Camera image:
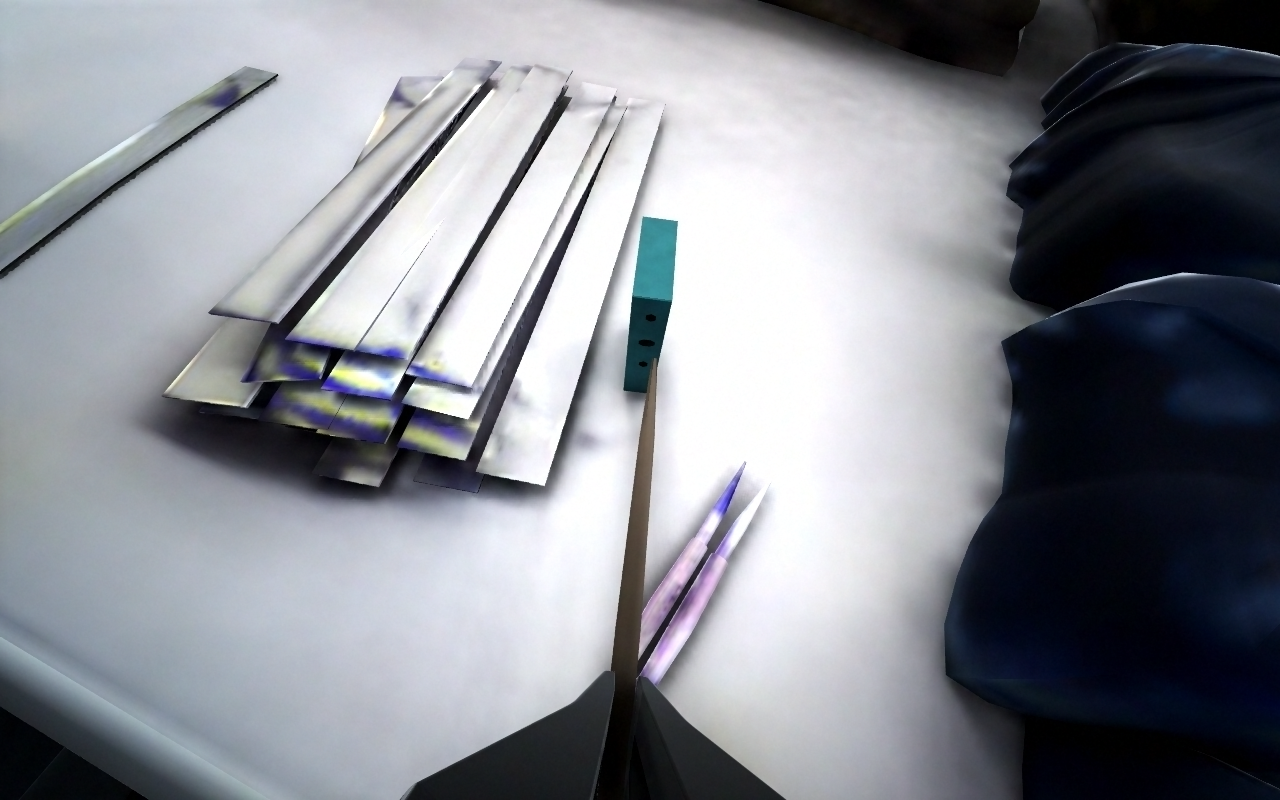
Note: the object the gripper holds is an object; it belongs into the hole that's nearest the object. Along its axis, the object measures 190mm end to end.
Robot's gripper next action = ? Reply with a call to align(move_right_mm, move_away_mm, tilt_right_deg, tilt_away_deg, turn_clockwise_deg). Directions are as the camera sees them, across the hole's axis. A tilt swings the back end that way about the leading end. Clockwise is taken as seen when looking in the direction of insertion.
align(-4.0, 3.5, 0, 0, 0)

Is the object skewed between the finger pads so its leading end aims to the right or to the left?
Left

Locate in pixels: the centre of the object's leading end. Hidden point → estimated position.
(654, 359)

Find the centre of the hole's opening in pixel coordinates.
(646, 343)

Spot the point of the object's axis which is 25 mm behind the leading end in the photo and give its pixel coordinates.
(649, 414)

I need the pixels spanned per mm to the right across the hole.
2.3

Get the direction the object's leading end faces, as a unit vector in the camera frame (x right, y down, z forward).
[0.10, -0.88, 0.47]

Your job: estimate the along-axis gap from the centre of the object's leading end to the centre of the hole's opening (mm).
10.7

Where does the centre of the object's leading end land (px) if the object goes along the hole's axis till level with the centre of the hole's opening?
(656, 338)

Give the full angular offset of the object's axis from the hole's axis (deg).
1
